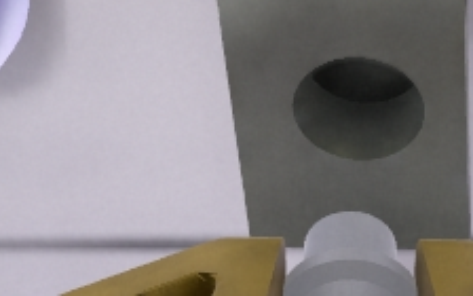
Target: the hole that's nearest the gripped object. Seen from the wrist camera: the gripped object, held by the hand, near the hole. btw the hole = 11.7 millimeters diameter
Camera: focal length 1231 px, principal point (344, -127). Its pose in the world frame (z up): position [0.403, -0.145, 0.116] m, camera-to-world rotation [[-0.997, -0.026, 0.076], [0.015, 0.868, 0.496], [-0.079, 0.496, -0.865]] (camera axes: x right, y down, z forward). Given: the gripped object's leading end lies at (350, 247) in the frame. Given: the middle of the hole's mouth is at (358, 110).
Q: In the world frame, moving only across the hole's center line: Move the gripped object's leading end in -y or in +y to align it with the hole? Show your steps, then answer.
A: Move right ≈ -0.5 mm, along [-1.00, 0.09, 0.00]
Move away from the camera ≈ -3.0 mm, along [0.09, 1.00, 0.00]
y: -0.5 × 0.09 + -3.0 × 1.0 = -3.0 mm
Answer: -y

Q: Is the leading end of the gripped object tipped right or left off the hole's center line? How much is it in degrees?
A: left, 4°

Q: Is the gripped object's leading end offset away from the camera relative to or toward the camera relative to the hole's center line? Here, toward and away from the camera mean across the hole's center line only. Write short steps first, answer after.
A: Leading end at (350, 247), hole at (358, 110)
Gap along the axis ≈ 13.1 mm
Pushed straight in, it lands at (361, 136)
Its miss has a component of 25.6 px away from the camera
Scale that way ≈ 8.59 px/mm
Offset = 25.6 / 8.59 = 3.0 mm
Answer: away

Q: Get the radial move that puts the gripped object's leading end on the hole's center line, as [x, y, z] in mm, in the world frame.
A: [0.2, -3.0, 0.0]

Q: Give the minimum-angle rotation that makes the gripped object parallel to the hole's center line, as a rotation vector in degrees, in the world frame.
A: [-4, 4, 0]
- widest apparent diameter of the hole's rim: 133 px
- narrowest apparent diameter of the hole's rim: 102 px
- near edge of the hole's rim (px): (363, 57)
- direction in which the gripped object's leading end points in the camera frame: [0.01, -0.44, 0.90]
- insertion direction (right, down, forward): [0.08, -0.50, 0.86]
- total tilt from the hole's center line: 6°
